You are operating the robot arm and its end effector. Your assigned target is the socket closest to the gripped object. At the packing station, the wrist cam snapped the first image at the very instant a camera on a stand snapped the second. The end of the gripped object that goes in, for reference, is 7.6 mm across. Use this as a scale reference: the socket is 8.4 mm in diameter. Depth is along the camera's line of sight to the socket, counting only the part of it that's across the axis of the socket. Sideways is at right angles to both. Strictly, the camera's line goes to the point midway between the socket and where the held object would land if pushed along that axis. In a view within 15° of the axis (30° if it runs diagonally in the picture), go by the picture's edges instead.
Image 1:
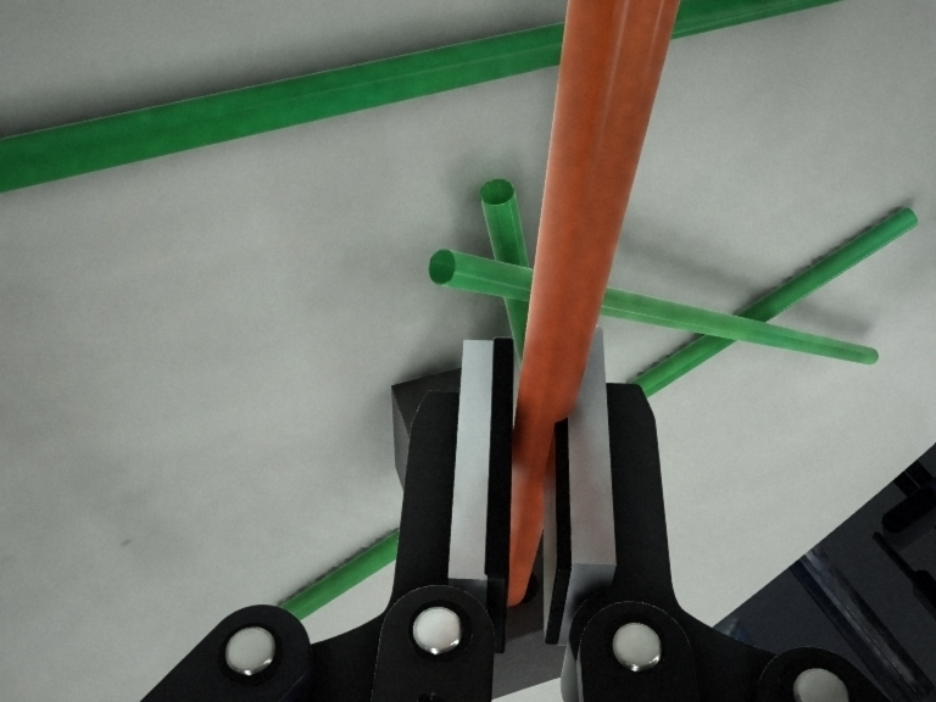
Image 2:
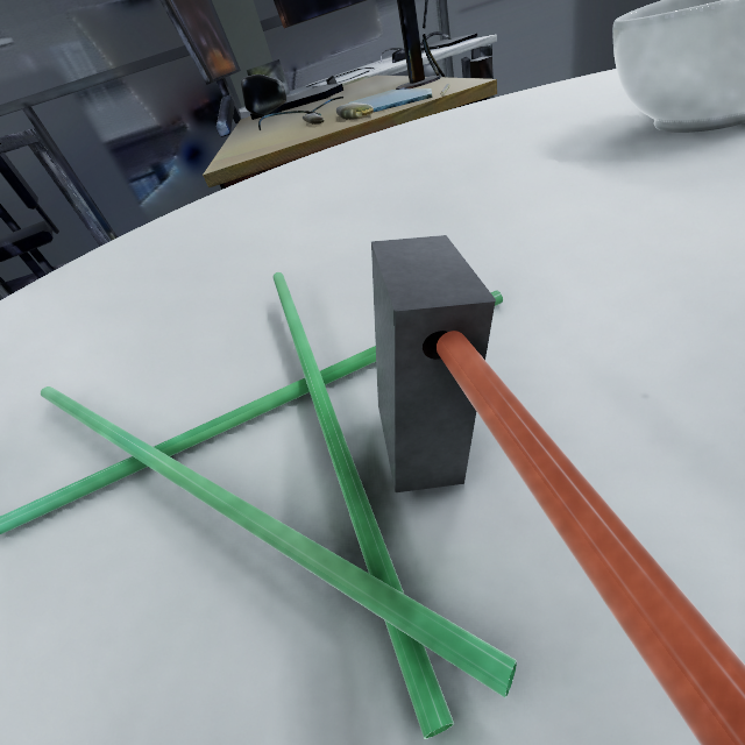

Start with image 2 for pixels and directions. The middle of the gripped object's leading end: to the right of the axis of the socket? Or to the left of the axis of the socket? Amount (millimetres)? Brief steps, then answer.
Leading end at [451, 345], socket at [439, 345]
Gap along the axis ≈ 0.8 mm
Pushed straight in, it lands at [450, 343]
Its miss has a component of 10.8 px to the right
Scale that way ≈ 4.18 px/mm
Offset = 10.8 / 4.18 = 2.6 mm
Final answer: Right, 2.6 mm
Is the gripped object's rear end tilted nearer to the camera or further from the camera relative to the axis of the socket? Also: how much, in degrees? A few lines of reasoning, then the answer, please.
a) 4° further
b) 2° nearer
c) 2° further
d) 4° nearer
If it were straight, the gripped object would be seen about 39° from end-on
It's seen about 35° from end-on
Its rear end leans 39 - 35 = 4° nearer to the camera, so its leading end points further from the camera
Final answer: d
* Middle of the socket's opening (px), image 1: [519, 585]
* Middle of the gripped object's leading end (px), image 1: [508, 588]
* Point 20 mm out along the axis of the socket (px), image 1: [527, 548]
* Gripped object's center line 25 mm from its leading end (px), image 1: [514, 557]
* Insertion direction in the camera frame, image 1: [-0.04, 0.57, 0.82]
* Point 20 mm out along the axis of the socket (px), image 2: [464, 400]
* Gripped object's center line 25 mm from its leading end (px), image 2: [497, 405]
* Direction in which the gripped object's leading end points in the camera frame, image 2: [-0.18, -0.51, 0.84]
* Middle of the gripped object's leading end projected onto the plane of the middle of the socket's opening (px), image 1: [508, 589]
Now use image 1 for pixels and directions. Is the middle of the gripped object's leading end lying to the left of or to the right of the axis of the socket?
Left
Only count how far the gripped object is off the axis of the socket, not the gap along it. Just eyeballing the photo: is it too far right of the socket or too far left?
It's too far left.
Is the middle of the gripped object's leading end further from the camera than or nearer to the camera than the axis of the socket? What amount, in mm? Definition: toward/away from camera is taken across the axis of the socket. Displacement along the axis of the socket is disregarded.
Nearer, 1.6 mm
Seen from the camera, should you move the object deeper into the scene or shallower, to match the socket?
Deeper
